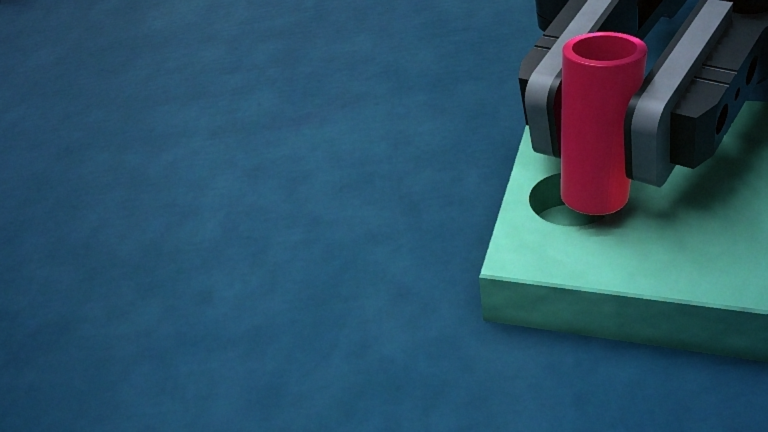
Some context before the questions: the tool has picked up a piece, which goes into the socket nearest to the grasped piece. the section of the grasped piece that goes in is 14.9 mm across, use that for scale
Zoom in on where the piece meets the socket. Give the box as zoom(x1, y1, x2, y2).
zoom(410, 0, 740, 330)
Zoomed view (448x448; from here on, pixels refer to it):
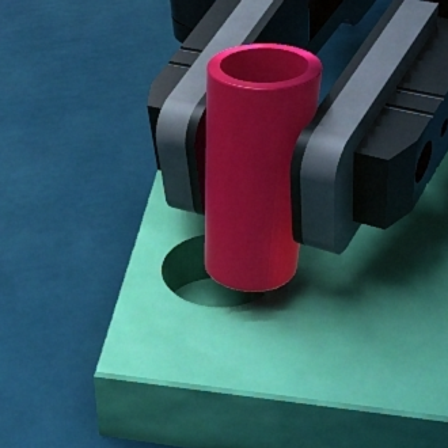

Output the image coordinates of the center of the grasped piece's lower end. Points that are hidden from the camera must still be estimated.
(249, 268)

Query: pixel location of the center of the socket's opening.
(219, 269)

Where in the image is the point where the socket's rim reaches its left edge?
(161, 267)

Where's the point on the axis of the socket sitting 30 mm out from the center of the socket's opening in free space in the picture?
(222, 118)

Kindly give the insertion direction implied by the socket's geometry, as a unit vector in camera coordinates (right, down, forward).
[0.14, 0.74, 0.65]

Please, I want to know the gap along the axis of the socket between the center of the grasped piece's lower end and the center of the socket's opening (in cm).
0.44 cm

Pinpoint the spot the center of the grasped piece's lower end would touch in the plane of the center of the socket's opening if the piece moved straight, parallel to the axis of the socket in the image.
(248, 289)

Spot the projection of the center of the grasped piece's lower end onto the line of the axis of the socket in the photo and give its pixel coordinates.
(219, 249)

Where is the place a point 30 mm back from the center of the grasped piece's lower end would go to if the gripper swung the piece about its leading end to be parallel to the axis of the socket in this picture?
(256, 111)

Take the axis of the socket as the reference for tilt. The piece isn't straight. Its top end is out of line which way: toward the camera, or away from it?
away

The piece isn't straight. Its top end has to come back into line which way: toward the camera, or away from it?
toward

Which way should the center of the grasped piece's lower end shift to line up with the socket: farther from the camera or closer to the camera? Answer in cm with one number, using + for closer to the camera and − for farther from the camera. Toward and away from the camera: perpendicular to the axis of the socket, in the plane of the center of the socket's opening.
-0.49

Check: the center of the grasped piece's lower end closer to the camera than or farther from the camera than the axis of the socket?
Closer

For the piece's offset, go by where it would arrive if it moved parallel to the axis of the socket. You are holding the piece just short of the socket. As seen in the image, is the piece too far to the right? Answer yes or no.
Yes

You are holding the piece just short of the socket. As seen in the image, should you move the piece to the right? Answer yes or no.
No
